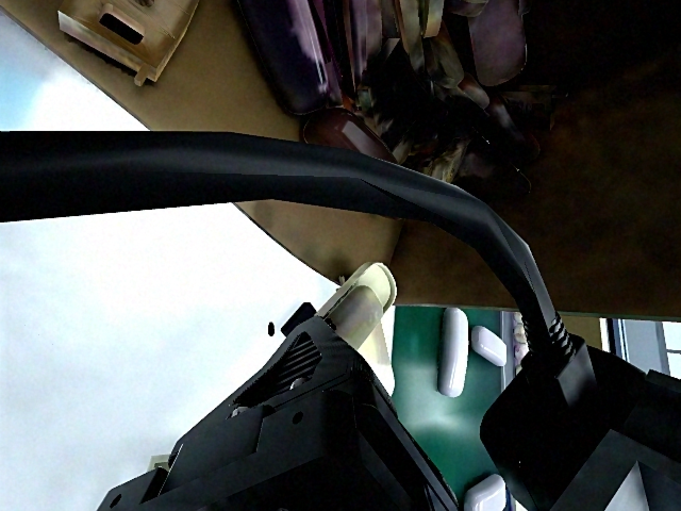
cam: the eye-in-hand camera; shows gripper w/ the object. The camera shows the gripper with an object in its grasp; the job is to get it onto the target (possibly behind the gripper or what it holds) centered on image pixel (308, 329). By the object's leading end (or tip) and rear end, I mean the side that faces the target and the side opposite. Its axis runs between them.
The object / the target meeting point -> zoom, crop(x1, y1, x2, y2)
crop(190, 230, 420, 460)
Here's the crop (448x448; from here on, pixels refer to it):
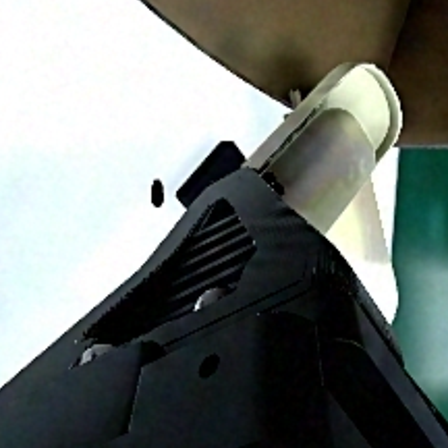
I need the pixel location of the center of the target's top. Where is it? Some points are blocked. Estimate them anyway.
[230, 193]
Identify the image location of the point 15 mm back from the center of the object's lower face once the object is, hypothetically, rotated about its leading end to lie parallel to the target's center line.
[312, 203]
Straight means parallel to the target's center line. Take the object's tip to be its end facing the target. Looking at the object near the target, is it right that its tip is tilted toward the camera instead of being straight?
No
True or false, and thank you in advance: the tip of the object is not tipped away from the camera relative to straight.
False
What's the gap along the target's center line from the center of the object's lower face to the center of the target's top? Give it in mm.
30.0 mm
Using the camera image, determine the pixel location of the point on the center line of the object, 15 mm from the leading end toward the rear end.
[308, 208]
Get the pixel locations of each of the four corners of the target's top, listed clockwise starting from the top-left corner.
[233, 138], [270, 189], [226, 249], [183, 197]
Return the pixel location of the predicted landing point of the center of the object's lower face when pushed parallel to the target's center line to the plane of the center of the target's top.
[218, 189]
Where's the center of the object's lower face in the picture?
[277, 198]
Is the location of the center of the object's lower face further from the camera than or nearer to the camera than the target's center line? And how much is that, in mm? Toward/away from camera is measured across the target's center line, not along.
nearer, 5.1 mm
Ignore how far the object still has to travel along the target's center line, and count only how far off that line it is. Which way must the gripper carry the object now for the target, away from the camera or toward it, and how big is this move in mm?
Away from the camera, 5.1 mm.
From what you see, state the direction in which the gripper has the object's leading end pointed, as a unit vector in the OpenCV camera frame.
[-0.61, 0.03, 0.80]
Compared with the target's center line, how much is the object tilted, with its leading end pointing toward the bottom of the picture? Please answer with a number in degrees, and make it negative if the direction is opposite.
-5
